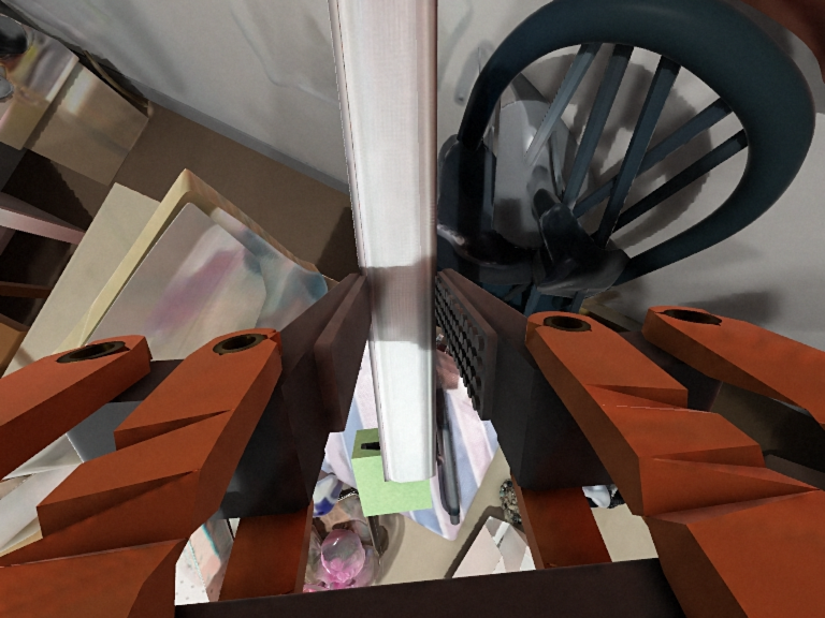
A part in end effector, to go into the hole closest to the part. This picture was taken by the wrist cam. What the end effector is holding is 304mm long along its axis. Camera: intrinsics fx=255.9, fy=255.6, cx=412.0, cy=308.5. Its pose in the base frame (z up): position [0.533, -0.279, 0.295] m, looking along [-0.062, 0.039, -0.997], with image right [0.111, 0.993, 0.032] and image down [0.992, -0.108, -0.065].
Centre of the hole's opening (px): [388, 444]
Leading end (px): [410, 479]
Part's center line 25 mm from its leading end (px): [408, 449]
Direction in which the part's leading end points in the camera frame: [0.03, 0.92, 0.40]
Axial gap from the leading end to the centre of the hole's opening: 3 mm
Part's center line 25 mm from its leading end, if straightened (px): [406, 447]
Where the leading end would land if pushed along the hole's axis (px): [410, 482]

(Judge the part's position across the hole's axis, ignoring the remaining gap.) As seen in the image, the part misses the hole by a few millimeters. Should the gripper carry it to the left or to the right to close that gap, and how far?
To the left, 10 mm

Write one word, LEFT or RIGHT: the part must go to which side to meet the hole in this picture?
LEFT

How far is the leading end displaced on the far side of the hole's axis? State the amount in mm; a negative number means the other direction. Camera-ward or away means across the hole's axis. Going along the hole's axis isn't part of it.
-31

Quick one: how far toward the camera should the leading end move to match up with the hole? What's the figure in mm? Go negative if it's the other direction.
-31

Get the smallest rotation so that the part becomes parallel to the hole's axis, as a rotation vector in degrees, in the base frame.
[1, -3, 3]

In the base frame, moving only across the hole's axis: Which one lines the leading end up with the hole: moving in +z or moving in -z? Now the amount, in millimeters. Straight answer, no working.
-z, 27 mm

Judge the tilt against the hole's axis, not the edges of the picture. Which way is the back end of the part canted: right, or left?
It's canted right.

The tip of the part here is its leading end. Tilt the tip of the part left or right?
Right

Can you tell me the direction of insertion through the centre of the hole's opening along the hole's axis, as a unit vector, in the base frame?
[0.92, 0.00, -0.40]

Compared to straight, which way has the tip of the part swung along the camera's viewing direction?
Away from the camera

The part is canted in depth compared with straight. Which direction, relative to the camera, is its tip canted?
Away from the camera
